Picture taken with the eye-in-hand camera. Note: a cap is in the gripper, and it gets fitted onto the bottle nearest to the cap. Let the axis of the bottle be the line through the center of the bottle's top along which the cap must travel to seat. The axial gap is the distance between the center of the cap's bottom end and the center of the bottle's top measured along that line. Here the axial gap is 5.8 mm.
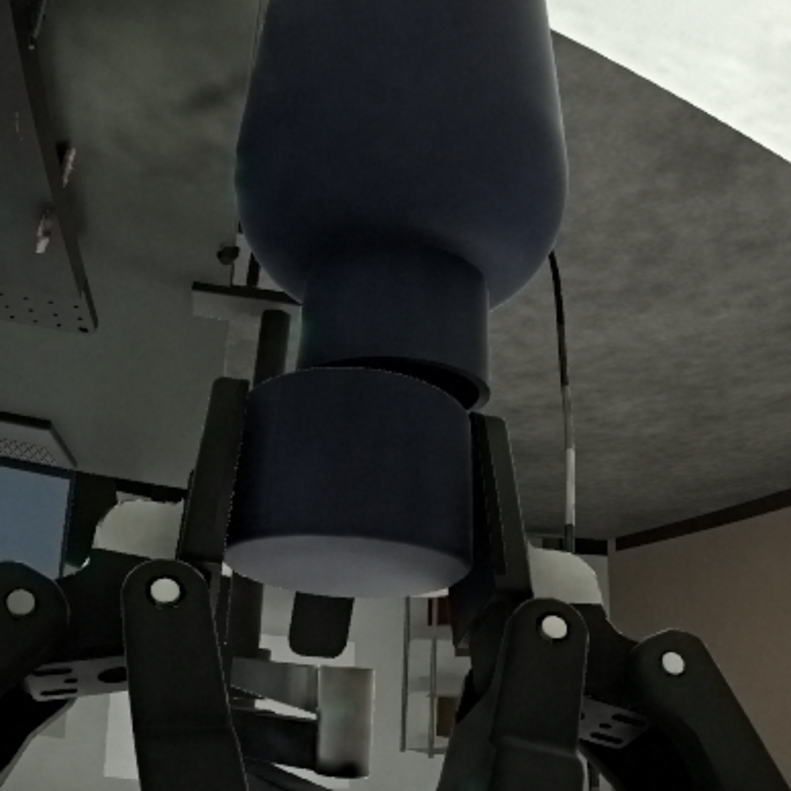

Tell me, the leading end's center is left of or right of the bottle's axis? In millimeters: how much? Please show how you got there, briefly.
Leading end at (354, 422), bottle at (392, 395)
Gap along the axis ≈ 5.8 mm
Pushed straight on, it lands at (355, 392)
Its miss has a component of 36.2 px left
Scale that way ≈ 5.41 px/mm
Offset = 36.2 / 5.41 = 6.7 mm
Final answer: 6.7 mm left

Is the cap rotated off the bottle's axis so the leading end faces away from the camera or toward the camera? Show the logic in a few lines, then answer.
If it were straight, the cap would be seen about 72° from end-on
It's seen about 64° from end-on
Its tail end leans 72 - 64 = 8° toward the camera, so its leading end points away from the camera
Final answer: Away

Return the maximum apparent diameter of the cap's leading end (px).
232

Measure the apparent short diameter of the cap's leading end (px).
102

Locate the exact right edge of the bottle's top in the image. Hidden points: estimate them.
(490, 399)

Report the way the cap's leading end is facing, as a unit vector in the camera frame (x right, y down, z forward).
[0.02, -0.79, 0.62]

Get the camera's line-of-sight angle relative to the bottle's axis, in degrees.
70

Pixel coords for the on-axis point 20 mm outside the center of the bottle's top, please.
(387, 500)

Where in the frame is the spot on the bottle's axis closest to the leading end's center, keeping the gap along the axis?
(390, 424)
